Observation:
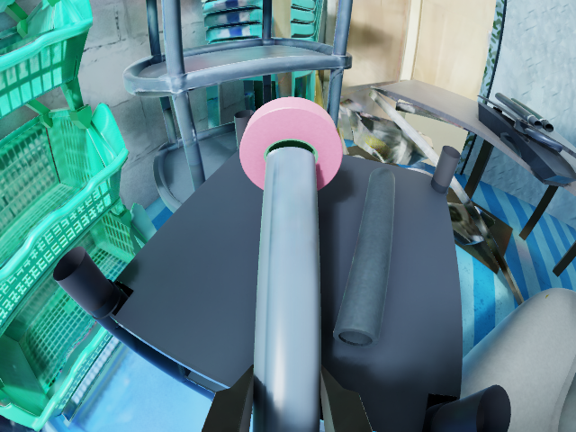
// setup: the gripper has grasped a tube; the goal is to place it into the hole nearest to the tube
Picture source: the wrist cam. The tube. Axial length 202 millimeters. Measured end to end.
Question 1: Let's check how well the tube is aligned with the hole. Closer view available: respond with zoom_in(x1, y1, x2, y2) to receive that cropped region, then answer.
zoom_in(140, 110, 380, 350)
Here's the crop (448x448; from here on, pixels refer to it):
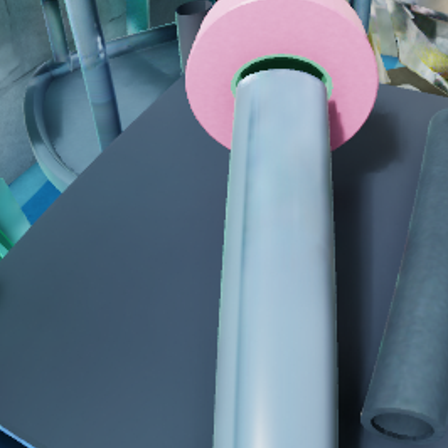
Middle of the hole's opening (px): [281, 87]
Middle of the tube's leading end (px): [281, 91]
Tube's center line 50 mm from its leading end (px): [279, 212]
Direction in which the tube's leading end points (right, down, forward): [0.02, -0.87, 0.49]
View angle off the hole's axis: 29°
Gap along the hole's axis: 6.5 mm
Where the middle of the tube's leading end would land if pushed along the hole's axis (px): [281, 83]
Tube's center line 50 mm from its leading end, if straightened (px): [280, 178]
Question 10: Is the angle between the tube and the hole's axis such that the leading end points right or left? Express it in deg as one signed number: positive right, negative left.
0
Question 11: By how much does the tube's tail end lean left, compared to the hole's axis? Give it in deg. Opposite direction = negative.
0
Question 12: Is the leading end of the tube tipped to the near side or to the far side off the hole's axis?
Near side
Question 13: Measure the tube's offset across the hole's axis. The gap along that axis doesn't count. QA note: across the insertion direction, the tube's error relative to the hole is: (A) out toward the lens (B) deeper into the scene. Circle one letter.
A
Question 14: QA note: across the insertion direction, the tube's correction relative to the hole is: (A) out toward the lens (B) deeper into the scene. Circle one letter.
B
